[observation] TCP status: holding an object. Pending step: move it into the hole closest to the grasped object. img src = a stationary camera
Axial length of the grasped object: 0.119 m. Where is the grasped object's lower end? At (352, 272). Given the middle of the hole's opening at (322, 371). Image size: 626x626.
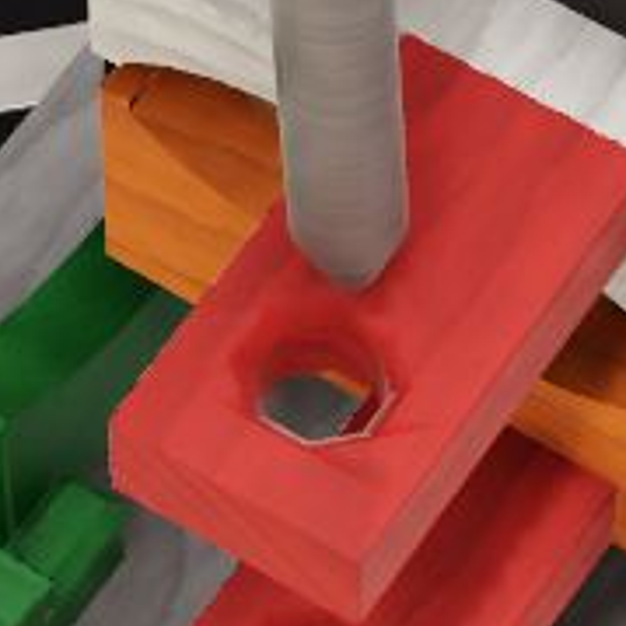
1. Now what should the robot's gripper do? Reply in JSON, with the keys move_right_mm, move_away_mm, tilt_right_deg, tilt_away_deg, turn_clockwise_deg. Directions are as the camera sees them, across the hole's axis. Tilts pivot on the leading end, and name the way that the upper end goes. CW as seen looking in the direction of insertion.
{"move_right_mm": -1.9, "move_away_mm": -6.5, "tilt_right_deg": 3, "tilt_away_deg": -4, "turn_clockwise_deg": 0}
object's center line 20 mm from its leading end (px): (338, 90)
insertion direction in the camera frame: [0.04, 0.51, 0.86]
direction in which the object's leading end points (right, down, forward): [0.09, 0.57, 0.82]
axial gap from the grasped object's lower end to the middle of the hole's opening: 2 mm
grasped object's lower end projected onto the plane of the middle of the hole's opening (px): (352, 288)
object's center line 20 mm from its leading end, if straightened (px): (355, 108)
